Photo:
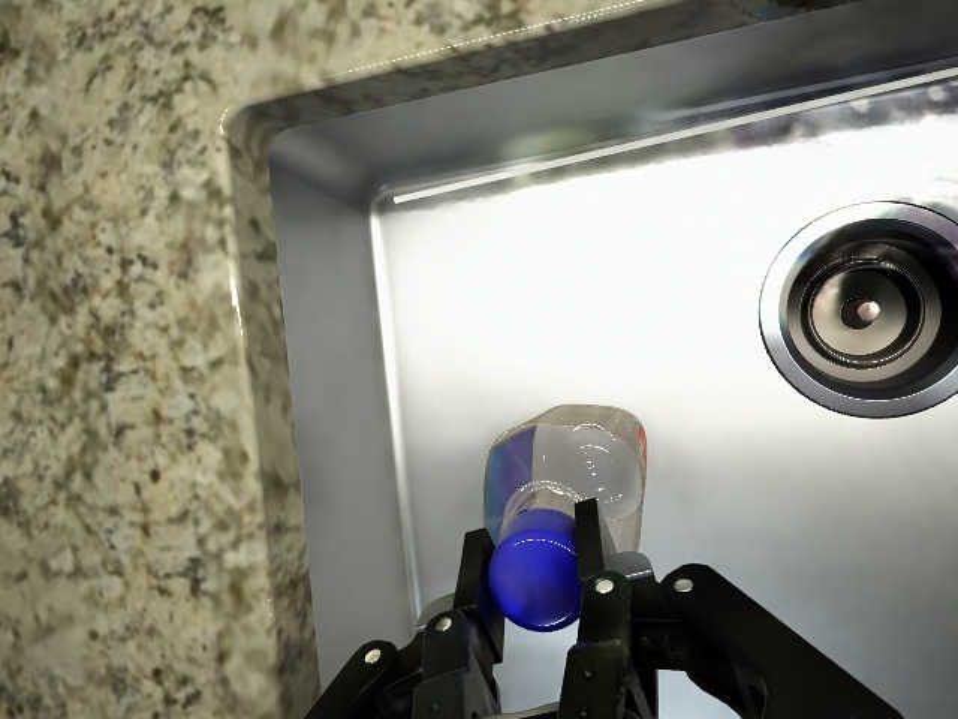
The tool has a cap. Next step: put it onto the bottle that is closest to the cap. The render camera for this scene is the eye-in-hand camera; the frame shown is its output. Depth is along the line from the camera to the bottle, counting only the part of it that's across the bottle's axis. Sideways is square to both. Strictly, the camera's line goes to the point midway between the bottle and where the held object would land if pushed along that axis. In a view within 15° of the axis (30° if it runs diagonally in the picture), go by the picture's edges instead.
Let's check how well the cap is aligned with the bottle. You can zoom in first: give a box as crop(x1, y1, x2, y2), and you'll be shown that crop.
crop(420, 430, 600, 610)
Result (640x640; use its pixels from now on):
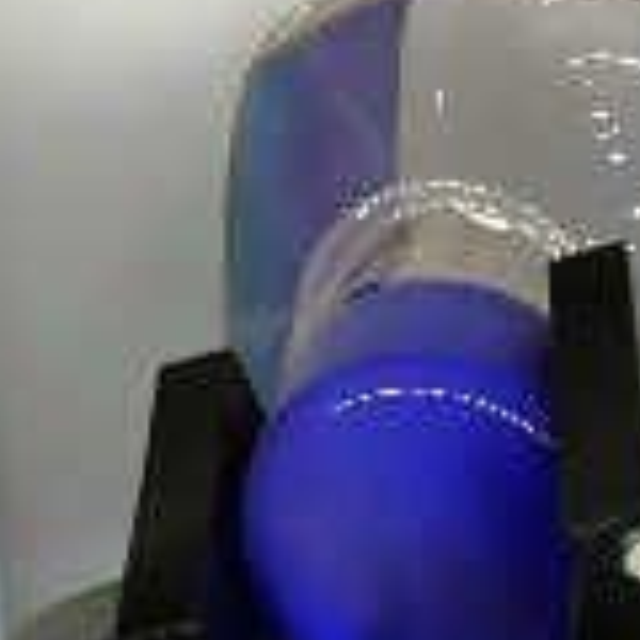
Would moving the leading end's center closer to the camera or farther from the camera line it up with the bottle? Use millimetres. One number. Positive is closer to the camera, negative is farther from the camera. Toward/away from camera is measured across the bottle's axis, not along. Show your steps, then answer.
Leading end at (444, 449), bottle at (414, 393)
Gap along the axis ≈ 6.8 mm
Pushed straight on, it lands at (456, 427)
Its miss has a component of 4.7 px farther from the camera
Scale that way ≈ 10.46 px/mm
Offset = 4.7 / 10.46 = 0.4 mm
=> 0.4
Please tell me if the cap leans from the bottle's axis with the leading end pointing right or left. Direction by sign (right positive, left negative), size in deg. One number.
-6
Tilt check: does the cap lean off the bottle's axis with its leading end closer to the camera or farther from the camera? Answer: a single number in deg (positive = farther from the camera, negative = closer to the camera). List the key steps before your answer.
Leading end at (444, 449)
20 mm back along its center line: (423, 541)
If it were straight, that would be at (404, 522)
The difference has a component of 4.9 px farther from the camera
At about 11.83 px/mm, that's 4.9 / 11.83 = 0.4 mm
Its back end leans asin(0.4 / 20) = 1° that way, so its leading end points closer to the camera
=> -1
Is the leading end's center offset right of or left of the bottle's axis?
right
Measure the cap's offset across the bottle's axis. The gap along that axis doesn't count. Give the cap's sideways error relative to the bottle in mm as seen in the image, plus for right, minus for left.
+4.9 mm
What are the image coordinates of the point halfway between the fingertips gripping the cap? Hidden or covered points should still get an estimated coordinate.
(432, 390)
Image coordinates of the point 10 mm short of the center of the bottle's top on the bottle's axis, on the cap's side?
(393, 424)
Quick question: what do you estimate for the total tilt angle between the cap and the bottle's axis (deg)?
6
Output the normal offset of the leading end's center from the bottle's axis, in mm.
4.9
